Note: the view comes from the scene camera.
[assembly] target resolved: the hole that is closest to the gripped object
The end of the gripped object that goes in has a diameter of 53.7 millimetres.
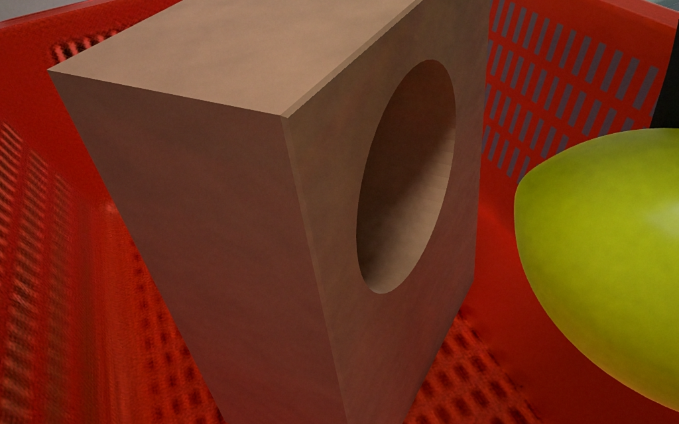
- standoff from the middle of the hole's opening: 24.7 mm
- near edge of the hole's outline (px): [363, 172]
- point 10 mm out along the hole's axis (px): [452, 189]
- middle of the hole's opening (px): [413, 180]
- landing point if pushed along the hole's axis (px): [416, 160]
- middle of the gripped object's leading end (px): [519, 182]
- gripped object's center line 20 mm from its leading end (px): [606, 226]
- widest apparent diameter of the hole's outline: 240 px
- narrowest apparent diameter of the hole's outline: 84 px
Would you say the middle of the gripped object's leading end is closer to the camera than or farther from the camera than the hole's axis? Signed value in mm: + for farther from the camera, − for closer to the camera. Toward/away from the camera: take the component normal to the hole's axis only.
-1.1
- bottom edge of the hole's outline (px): [387, 292]
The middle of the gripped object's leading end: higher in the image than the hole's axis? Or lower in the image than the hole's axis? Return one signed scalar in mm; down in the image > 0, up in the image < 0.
-4.9
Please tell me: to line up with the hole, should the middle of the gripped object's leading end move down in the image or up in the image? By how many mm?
4.9 mm down
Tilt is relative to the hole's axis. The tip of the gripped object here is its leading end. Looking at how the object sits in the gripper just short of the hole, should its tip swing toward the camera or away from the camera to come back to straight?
Its tip should swing 9° away from the camera.
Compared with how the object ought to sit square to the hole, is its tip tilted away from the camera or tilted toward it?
Toward it
